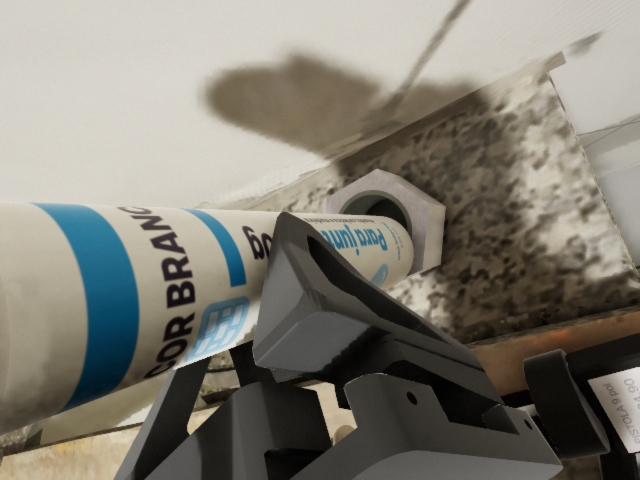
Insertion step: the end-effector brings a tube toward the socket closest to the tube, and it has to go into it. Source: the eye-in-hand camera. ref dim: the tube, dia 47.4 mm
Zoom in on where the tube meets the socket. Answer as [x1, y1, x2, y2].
[170, 100, 470, 400]
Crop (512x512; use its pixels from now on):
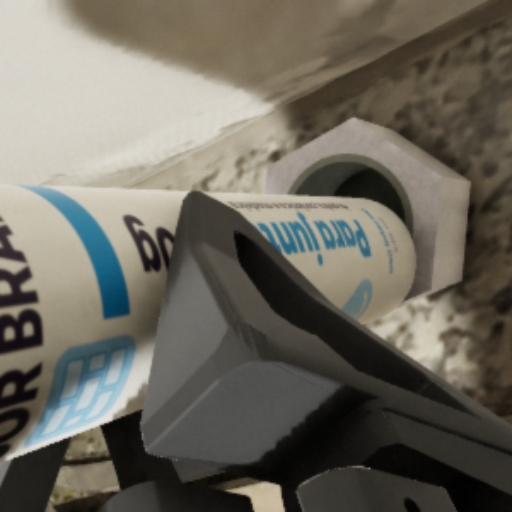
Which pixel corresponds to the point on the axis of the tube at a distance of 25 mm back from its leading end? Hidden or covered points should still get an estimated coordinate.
(328, 264)
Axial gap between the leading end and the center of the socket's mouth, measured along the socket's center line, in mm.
4.1 mm
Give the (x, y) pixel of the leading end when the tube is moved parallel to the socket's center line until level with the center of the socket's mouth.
(358, 259)
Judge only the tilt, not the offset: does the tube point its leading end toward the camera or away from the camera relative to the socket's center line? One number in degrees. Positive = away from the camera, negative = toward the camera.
0
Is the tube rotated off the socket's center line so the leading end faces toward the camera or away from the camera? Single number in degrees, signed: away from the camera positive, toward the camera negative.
0
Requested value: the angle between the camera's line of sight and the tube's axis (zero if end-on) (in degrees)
22°
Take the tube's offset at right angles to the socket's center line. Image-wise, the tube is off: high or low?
Low
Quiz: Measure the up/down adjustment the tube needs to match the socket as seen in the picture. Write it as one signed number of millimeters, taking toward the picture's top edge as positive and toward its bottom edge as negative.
+13.9 mm
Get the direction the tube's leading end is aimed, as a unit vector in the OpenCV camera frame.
[0.49, -0.03, 0.87]
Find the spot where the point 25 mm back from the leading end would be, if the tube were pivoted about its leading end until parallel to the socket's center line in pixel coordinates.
(328, 263)
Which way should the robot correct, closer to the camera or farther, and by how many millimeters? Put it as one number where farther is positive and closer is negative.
+5.1 mm
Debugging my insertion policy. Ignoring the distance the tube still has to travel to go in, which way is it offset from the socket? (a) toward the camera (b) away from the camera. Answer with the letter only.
a
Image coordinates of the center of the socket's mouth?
(343, 225)
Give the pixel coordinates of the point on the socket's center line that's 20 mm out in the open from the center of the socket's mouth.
(322, 225)
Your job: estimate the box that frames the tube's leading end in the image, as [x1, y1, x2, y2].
[298, 197, 415, 322]
